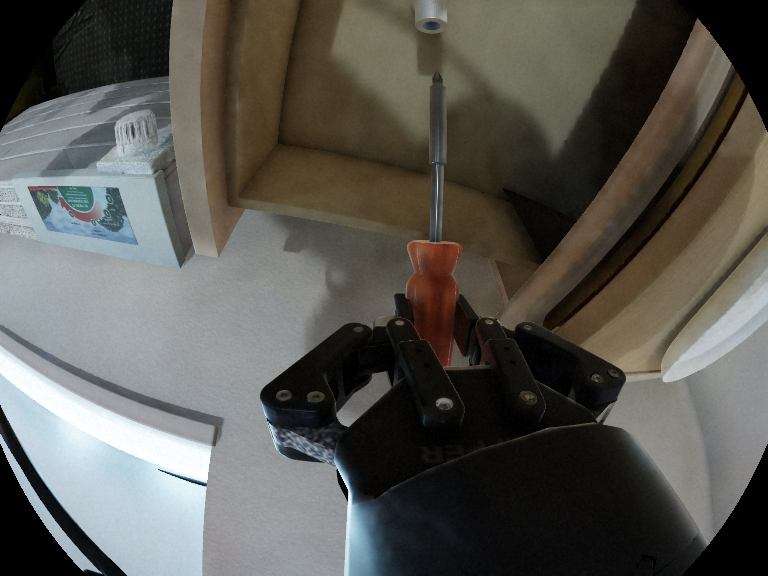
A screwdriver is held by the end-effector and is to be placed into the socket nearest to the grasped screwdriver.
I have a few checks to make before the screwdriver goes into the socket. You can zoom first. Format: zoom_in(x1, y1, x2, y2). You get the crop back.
zoom_in(390, 0, 510, 120)
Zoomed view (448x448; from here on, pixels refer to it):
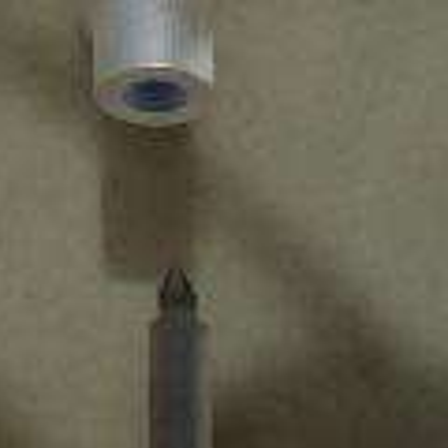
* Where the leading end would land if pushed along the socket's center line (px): [170, 119]
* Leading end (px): [176, 266]
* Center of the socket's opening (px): [155, 97]
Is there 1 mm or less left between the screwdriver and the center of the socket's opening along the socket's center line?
No
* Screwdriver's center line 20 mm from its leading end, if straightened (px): [179, 378]
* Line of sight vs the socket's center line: 55°
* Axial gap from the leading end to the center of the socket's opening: 29.8 mm
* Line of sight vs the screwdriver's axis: 60°
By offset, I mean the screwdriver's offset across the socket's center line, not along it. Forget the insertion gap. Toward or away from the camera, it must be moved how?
Toward the camera
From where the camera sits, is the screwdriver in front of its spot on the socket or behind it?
behind
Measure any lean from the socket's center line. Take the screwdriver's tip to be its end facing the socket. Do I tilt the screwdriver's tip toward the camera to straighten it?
Yes.
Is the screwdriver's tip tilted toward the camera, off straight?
No.
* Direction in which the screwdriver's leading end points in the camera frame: [0.02, -0.97, -0.24]
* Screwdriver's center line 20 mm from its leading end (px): [178, 374]
